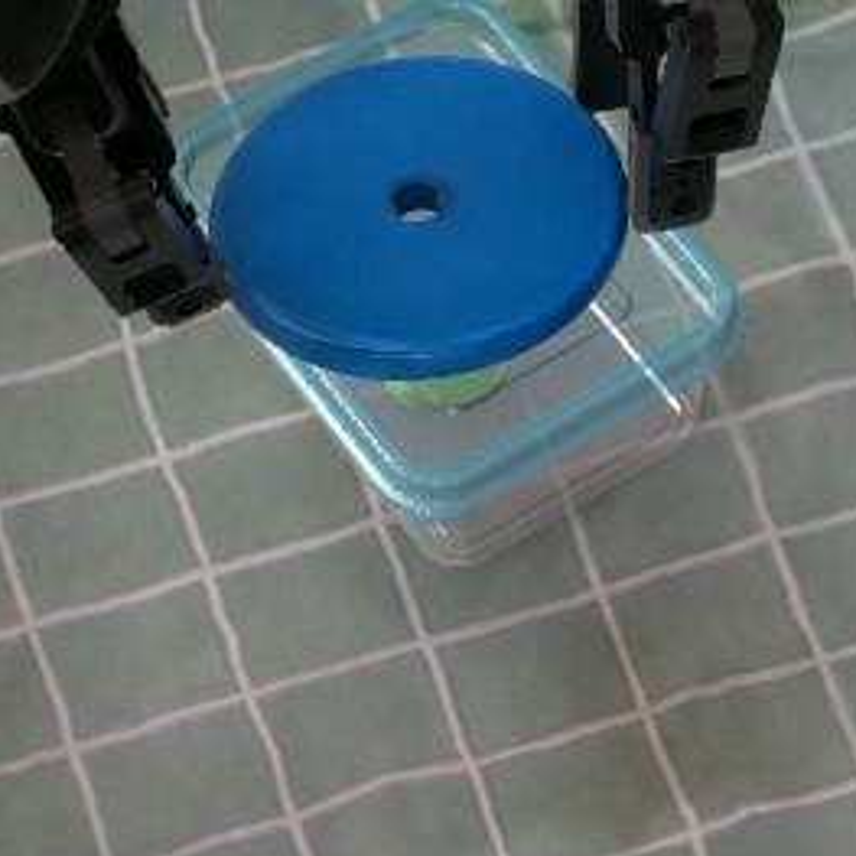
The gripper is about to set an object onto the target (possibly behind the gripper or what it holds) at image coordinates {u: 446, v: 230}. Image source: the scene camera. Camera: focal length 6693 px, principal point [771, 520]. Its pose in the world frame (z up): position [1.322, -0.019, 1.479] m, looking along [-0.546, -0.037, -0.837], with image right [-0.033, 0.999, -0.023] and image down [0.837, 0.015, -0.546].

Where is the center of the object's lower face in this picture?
[420, 229]

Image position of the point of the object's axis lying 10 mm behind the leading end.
[417, 203]

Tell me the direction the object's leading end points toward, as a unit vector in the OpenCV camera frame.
[0.06, 0.64, 0.76]

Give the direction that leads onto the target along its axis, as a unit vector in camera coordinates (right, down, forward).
[0.02, 0.55, 0.84]

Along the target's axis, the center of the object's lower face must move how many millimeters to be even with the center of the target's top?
8 mm

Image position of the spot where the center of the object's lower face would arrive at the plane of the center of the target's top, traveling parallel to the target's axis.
[423, 248]

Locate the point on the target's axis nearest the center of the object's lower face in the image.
[443, 211]

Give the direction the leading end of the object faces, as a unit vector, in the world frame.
[0.12, 0.04, -0.99]

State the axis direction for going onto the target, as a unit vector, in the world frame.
[0.00, 0.00, -1.00]

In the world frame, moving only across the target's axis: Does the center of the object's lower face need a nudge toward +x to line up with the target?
no

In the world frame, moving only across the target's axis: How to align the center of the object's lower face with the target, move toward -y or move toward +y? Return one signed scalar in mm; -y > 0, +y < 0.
-6

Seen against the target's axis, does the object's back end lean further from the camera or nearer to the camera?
further

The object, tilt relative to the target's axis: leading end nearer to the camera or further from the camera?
nearer

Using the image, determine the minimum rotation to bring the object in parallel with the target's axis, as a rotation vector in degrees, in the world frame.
[-2, 7, 0]

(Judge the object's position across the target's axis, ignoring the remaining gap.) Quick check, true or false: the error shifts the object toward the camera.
True
